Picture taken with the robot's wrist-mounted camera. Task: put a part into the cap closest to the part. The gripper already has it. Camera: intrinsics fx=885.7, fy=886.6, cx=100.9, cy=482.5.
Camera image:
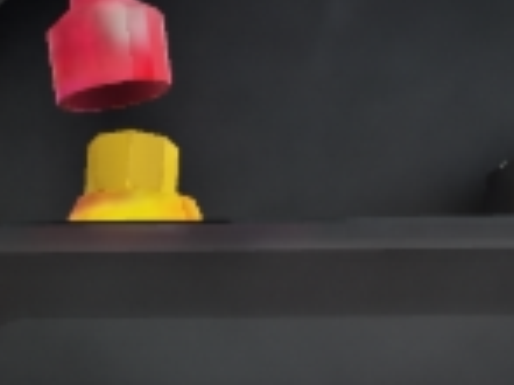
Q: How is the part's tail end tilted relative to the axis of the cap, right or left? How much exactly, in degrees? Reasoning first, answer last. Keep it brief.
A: Leading end at x=133, y=147
10 mm back along its center line: x=129, y=206
If it were straight, that would be at x=140, y=208
The difference has a component of 9.8 px left
At about 5.84 px/mm, that's 9.8 / 5.84 = 1.7 mm
Its tail end leans asin(1.7 / 10) = 10° that way, so its leading end points right
So: Left, 10°

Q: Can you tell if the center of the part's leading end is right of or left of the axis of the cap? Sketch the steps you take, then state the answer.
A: Leading end at x=133, y=147, cap at x=113, y=94
Gap along the axis ≈ 9.6 mm
Pushed straight in, it lands at x=126, y=88
Its miss has a component of 13.1 px right
Scale that way ≈ 5.88 px/mm
Offset = 13.1 / 5.88 = 2.2 mm
So: Right

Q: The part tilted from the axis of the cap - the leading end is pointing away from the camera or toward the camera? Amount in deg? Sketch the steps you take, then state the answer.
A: If it were straight, the part would be seen about 81° from end-on
It's seen about 70° from end-on
Its tail end leans 81 - 70 = 11° toward the camera, so its leading end points away from the camera
So: Away, 11°
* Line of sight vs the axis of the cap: 78°
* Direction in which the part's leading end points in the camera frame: [0.05, -1.00, -0.01]
